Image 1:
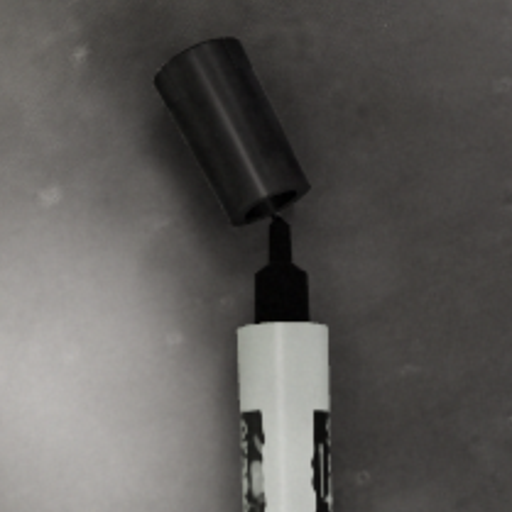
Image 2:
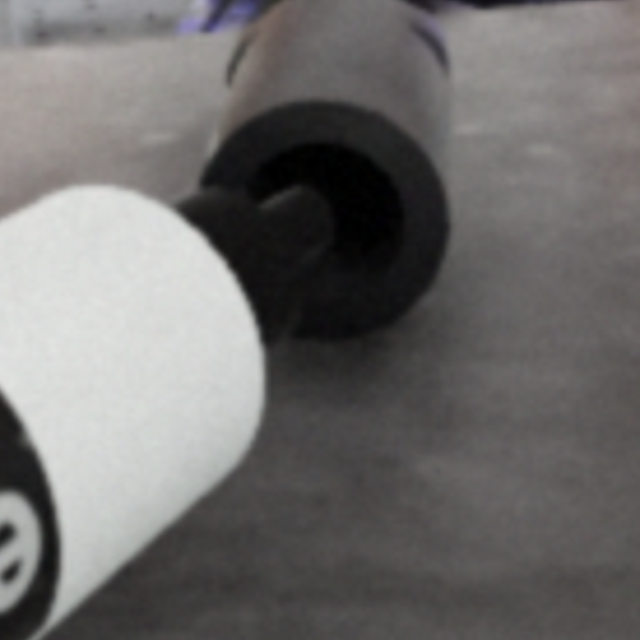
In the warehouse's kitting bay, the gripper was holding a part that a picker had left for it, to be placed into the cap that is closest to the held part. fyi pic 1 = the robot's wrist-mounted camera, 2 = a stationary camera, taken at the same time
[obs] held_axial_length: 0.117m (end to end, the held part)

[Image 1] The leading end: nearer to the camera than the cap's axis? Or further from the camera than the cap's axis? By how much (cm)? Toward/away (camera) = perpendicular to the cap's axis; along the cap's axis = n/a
0.20 cm nearer
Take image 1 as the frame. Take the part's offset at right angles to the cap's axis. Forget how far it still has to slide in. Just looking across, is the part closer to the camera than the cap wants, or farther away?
closer
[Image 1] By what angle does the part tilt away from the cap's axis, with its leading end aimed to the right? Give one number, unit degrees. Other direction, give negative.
24.1
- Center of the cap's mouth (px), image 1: [270, 204]
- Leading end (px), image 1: [278, 214]
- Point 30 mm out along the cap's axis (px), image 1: [344, 350]
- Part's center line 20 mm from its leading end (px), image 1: [282, 323]
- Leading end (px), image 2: [321, 207]
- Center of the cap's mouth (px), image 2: [321, 222]
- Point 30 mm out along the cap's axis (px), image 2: [279, 470]
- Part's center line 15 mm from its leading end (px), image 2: [188, 298]
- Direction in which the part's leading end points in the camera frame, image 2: [0.46, -0.20, 0.87]
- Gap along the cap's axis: 0.28 cm
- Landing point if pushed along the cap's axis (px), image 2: [324, 192]
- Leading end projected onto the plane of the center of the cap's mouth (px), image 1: [272, 201]
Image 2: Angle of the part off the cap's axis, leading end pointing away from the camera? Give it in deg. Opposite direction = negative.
-4.5
